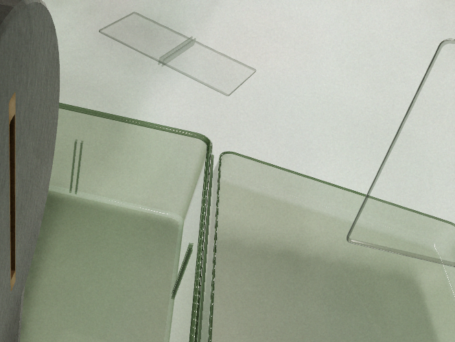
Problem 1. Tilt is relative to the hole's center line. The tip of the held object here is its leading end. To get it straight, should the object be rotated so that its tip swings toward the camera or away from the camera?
Toward the camera
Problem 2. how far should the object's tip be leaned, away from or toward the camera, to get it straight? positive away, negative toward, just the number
-11°
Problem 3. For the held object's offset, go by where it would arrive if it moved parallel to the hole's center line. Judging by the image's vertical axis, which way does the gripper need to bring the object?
Down
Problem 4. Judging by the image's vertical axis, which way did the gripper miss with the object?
Up
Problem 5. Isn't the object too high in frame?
Yes
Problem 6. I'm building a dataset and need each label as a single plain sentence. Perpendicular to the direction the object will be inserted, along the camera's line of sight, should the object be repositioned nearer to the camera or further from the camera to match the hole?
It should be repositioned further from the camera.
